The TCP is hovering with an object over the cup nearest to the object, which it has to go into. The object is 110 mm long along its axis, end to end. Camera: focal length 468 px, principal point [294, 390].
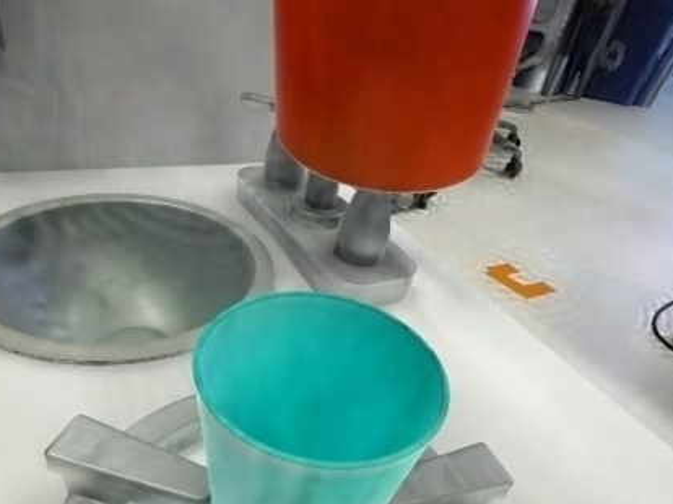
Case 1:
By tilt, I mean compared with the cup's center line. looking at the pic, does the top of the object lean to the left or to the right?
left

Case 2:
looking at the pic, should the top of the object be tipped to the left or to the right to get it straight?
right

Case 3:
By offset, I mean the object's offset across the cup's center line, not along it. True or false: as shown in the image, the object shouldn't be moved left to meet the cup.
False

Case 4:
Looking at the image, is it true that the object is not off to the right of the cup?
No

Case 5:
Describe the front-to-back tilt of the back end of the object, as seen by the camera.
Leaning toward the camera

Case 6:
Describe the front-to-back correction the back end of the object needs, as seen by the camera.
Leaning away from the camera

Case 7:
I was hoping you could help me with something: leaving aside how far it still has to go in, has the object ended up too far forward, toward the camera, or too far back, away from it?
back

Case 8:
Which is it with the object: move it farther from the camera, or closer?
Move it closer to the camera, 19.6 mm.
